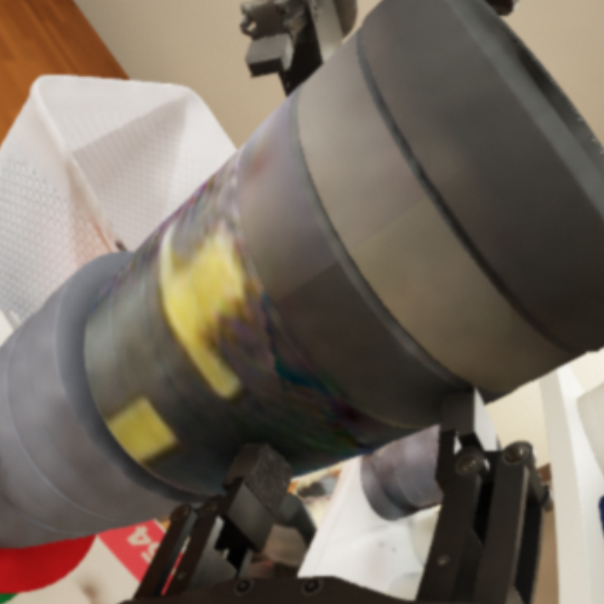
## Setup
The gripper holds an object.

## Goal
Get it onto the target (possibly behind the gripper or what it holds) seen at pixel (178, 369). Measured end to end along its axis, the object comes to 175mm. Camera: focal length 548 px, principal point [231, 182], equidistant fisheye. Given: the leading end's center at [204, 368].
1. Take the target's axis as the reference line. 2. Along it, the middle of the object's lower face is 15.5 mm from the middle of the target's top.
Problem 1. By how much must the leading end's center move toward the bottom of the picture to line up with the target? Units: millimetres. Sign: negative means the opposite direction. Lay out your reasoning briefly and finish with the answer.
Leading end at [204, 368], target at [178, 369]
Gap along the axis ≈ 15.5 mm
Pushed straight on, it lands at [182, 381]
Its miss has a component of 12.3 px toward the bottom of the picture
Scale that way ≈ 2.18 px/mm
Offset = 12.3 / 2.18 = 5.6 mm
Answer: -5.6
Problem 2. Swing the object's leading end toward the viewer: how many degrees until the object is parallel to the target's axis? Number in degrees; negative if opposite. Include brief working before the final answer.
If it were straight, the object would be seen about 50° from end-on
It's seen about 40° from end-on
Its rear end leans 50 - 40 = 10° toward the viewer, so its leading end points away from the viewer
Answer: 10
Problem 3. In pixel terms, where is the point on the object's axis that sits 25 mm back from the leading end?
[238, 347]
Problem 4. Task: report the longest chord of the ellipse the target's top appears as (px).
275
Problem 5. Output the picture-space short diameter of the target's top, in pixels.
188
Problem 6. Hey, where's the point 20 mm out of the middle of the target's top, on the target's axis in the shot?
[207, 351]
